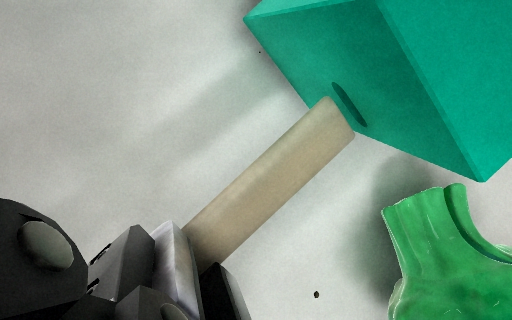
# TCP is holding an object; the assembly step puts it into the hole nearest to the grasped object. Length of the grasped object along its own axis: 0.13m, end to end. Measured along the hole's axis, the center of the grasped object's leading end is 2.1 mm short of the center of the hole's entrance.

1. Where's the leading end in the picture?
[341, 115]

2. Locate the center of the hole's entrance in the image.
[349, 105]

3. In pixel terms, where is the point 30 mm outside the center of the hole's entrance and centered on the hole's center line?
[257, 189]

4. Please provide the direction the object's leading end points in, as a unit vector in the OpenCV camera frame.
[0.73, -0.68, 0.12]

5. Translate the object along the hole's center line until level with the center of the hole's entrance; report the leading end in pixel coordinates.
[348, 110]

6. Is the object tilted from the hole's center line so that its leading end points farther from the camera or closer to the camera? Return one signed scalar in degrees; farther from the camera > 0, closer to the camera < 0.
6

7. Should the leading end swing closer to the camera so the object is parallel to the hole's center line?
yes

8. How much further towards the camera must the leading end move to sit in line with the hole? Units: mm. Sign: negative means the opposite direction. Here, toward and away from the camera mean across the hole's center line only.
3.8

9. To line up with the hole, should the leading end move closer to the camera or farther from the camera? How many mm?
closer, 3.8 mm
